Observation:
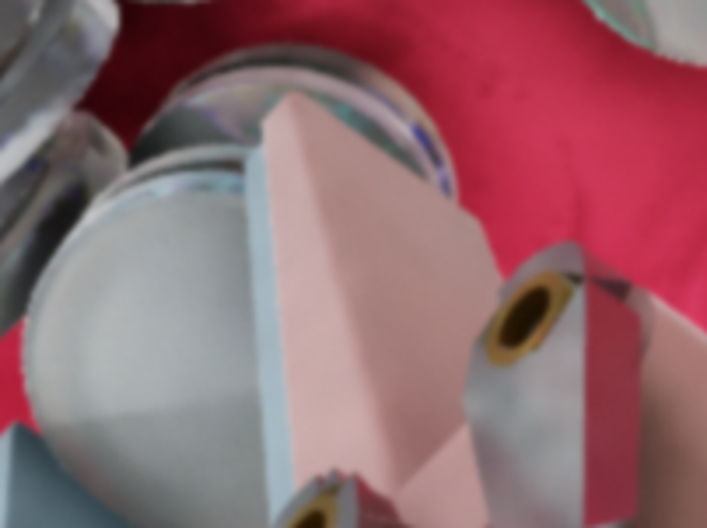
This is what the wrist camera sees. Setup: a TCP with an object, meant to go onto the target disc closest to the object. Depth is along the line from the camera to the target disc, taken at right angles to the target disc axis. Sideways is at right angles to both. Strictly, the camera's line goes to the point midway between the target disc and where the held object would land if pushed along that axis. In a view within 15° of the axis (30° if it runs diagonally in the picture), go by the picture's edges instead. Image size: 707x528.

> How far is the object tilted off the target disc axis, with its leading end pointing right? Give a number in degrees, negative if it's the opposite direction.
-1
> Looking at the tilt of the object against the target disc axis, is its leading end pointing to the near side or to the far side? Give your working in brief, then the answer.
If it were straight, the object would be seen about 26° from end-on
It's seen about 23° from end-on
Its back end leans 26 - 23 = 3° to the near side, so its leading end points to the far side
=> Far side
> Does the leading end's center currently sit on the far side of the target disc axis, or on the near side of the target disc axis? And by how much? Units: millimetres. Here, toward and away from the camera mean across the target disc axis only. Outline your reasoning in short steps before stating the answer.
Leading end at [235, 319], target disc at [271, 245]
Gap along the axis ≈ 18.4 mm
Pushed straight on, it lands at [272, 244]
Its miss has a component of 1.9 px to the near side
Scale that way ≈ 9.46 px/mm
Offset = 1.9 / 9.46 = 0.2 mm
=> 0.2 mm to the near side
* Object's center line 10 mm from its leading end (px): [216, 361]
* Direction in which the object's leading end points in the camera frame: [0.18, -0.35, 0.92]
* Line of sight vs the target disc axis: 24 deg
